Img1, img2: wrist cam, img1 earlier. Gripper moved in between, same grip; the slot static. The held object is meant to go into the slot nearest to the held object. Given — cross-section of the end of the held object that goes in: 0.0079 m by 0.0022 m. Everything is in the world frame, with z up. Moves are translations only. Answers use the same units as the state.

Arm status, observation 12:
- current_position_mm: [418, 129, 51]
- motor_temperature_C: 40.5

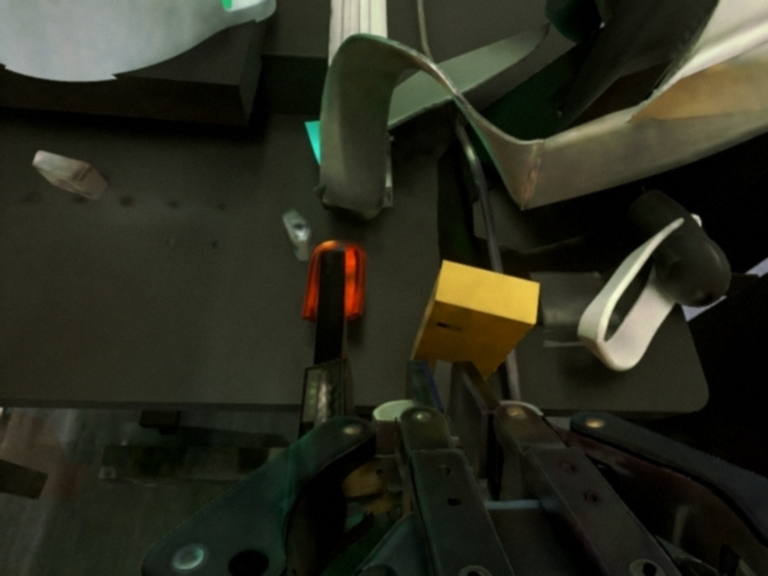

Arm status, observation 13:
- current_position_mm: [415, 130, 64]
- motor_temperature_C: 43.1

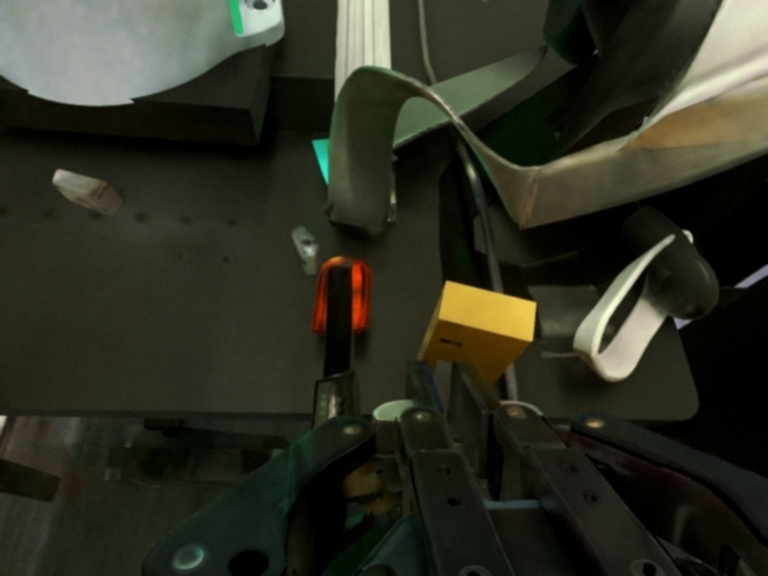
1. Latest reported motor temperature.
43.1 C
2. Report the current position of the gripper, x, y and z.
[415, 130, 64]
